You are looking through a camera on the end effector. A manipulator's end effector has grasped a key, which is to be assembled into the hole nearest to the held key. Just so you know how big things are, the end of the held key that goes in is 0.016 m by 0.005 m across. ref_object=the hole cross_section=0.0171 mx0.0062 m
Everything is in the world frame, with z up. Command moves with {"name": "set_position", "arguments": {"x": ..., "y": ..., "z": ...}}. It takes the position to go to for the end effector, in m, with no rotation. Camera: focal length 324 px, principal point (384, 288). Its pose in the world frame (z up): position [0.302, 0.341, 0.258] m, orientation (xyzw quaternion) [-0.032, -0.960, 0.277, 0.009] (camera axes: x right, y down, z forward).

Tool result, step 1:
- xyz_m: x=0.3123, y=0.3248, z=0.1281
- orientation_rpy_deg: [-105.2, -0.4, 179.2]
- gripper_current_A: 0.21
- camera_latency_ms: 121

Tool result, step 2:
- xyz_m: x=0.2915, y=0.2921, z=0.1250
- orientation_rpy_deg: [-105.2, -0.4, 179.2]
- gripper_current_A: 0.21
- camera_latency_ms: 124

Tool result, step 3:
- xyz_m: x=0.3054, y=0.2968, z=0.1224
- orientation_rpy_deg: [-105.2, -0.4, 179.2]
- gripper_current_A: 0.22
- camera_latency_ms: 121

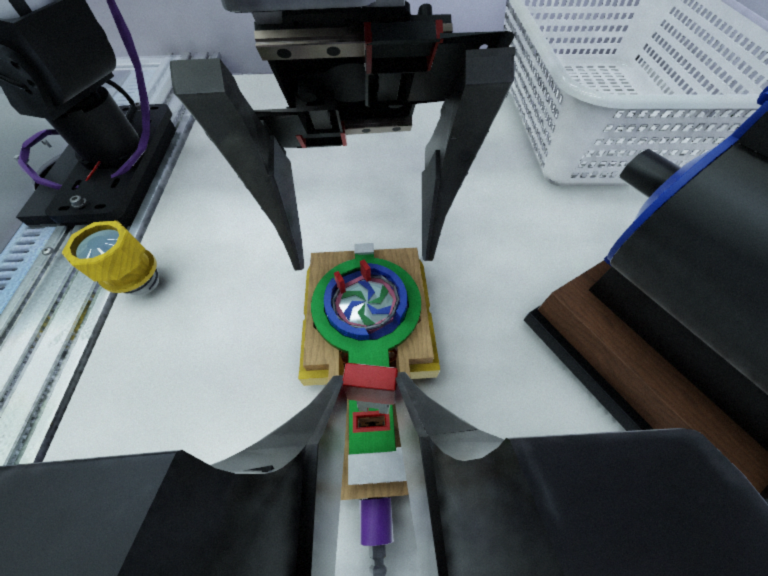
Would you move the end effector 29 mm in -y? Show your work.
Now at x=0.3054, y=0.2968, z=0.1224
Move by x=0.0000, y=-0.0290, z=0.0000
x: 0.3054 + 0.0000 = 0.3054
y: 0.2968 - 0.0290 = 0.2678
z: 0.1224 + 0.0000 = 0.1224
Final answer: {"name": "set_position", "arguments": {"x": 0.3054, "y": 0.2678, "z": 0.1224}}

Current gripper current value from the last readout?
0.22 A

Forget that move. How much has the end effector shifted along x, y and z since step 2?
x=0.0139, y=0.0047, z=-0.0026
